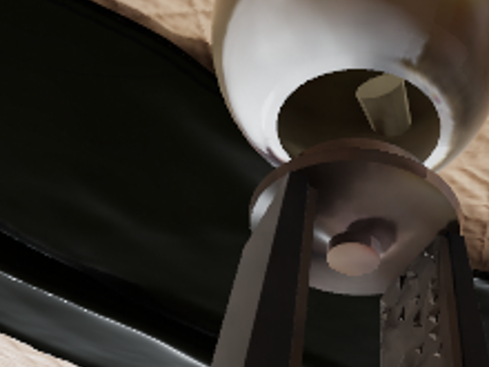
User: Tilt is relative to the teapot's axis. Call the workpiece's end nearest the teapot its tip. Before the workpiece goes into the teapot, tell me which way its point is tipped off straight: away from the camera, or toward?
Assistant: Away
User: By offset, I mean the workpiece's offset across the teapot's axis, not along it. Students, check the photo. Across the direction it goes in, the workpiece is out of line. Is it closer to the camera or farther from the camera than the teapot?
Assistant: Farther
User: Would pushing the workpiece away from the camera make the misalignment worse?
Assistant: Yes
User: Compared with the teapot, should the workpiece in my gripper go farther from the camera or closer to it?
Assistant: It should go closer to the camera.
